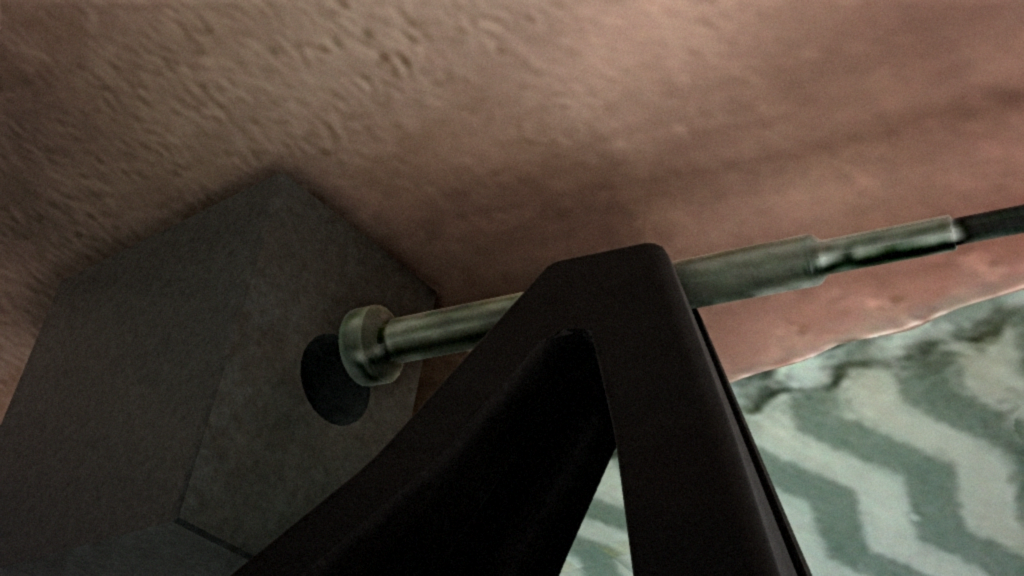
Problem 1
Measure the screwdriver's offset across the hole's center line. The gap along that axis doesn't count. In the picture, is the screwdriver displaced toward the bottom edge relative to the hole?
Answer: No
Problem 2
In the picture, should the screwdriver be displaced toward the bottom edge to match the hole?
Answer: Yes
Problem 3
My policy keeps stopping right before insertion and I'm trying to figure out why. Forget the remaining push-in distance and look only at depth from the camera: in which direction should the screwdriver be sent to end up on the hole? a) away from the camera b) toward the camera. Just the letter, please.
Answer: a
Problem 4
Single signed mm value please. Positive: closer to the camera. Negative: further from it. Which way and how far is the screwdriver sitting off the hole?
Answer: 4.9
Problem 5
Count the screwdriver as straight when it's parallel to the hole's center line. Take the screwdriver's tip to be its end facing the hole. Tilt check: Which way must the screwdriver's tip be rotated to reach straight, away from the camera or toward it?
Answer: The tip must be rotated 9° away from the camera.
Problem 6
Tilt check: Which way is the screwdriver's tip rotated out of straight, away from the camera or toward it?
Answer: The tip is rotated 9° toward the camera.
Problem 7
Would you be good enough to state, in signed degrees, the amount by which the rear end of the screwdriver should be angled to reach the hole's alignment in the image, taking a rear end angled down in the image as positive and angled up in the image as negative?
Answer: -7°
